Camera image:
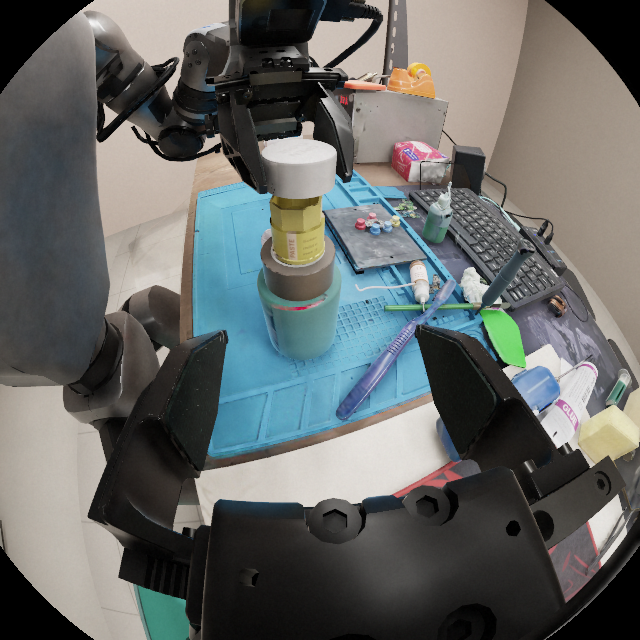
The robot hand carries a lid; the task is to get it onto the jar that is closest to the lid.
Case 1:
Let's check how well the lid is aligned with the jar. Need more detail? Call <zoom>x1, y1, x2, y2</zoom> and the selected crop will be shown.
<zoom>240, 110, 410, 280</zoom>
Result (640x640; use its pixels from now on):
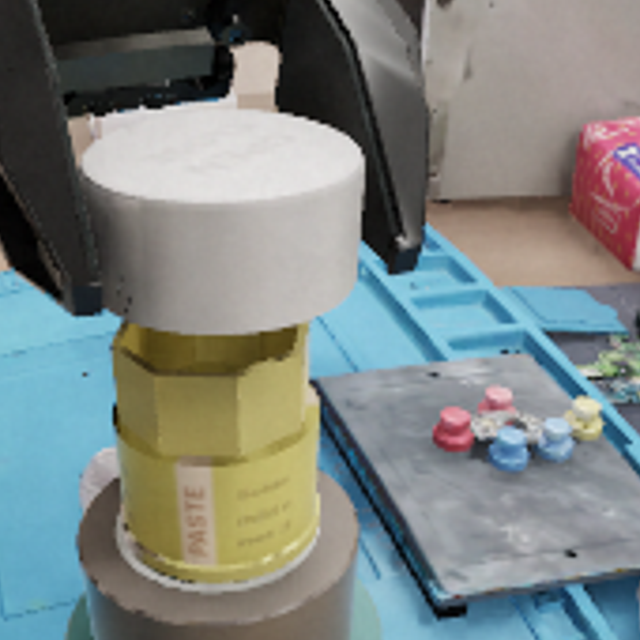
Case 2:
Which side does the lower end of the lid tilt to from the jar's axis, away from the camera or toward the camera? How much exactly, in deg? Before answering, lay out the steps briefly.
Lower end at (222, 270)
10 mm back along its center line: (221, 201)
If it were straight, that would be at (220, 200)
The difference has a component of 0.8 px toward the camera
At about 2.78 px/mm, that's 0.8 / 2.78 = 0.3 mm
Its top leans asin(0.3 / 10) = 2° that way, so its lower end points away from the camera
Answer: Away, 2°
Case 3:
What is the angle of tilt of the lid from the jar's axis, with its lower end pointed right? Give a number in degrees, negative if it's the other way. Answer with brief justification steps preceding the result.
Lower end at (222, 270)
10 mm back along its center line: (221, 201)
If it were straight, that would be at (220, 200)
The difference has a component of 1.0 px right
At about 8.11 px/mm, that's 1.0 / 8.11 = 0.1 mm
Its top leans asin(0.1 / 10) = 1° that way, so its lower end points left
Answer: -1
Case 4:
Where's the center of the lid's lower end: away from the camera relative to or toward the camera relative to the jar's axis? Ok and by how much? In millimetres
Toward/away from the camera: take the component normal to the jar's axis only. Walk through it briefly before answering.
Lower end at (222, 270), jar at (212, 328)
Gap along the axis ≈ 16.2 mm
Pushed straight on, it lands at (226, 373)
Its miss has a component of 45.7 px toward the camera
Scale that way ≈ 3.34 px/mm
Offset = 45.7 / 3.34 = 13.7 mm
Answer: Toward, 13.7 mm
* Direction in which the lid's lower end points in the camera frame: [-0.03, 0.56, 0.83]
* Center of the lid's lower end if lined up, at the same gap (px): (208, 231)
